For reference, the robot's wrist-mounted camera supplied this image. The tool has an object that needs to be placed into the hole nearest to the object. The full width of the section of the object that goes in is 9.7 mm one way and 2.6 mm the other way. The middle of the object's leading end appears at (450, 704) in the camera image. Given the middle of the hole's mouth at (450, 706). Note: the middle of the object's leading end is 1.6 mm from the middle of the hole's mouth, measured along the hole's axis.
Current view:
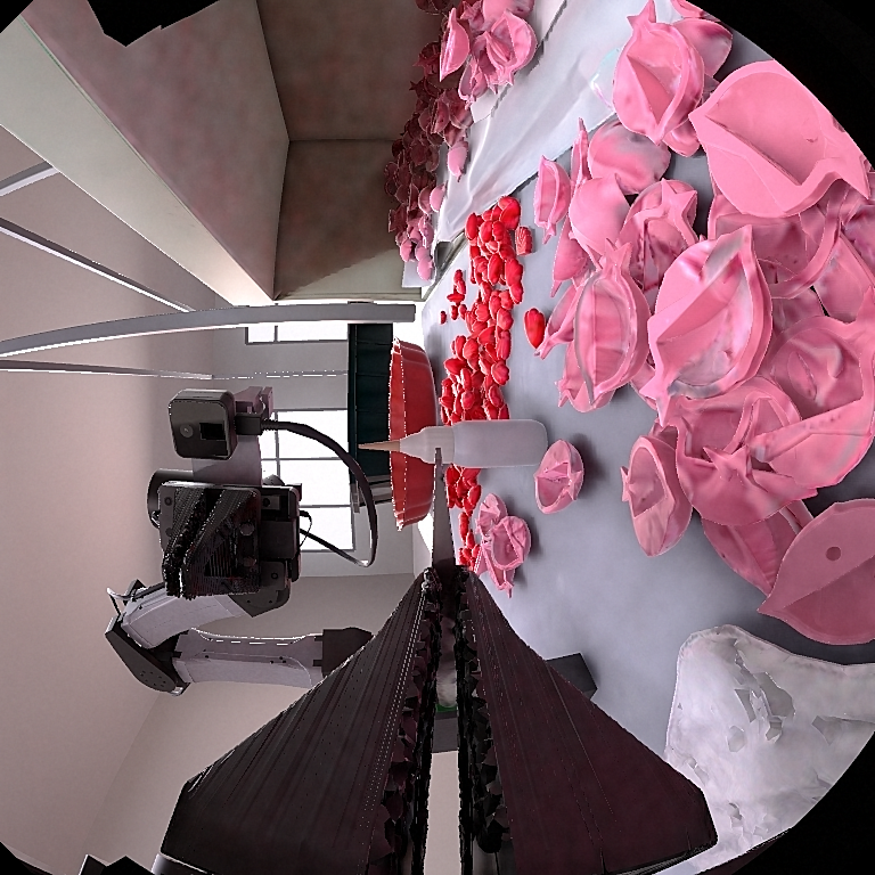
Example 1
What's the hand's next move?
Tilt the object's rear end 5.0 degrees right and 6.0 degrees to the far side, pivoting on its leading end. Turn it 8.6 degrees counterclockwise, as seen from its rear end. Then slide it straight in.
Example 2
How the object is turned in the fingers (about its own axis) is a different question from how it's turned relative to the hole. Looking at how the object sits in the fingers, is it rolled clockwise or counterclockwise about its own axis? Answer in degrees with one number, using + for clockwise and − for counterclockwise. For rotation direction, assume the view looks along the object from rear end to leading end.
-2.3
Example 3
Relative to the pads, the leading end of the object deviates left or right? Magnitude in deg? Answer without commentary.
right, 1.8 degrees
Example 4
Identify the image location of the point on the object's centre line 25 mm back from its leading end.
(449, 679)
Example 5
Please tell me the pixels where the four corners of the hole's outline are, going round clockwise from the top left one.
(436, 704), (462, 701), (464, 708), (438, 711)
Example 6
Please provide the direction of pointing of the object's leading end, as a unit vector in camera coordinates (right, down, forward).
[0.04, 0.86, 0.51]
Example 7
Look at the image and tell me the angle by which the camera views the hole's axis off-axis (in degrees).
27.0 degrees
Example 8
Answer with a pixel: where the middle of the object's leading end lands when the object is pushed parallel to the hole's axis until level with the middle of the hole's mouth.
(450, 706)
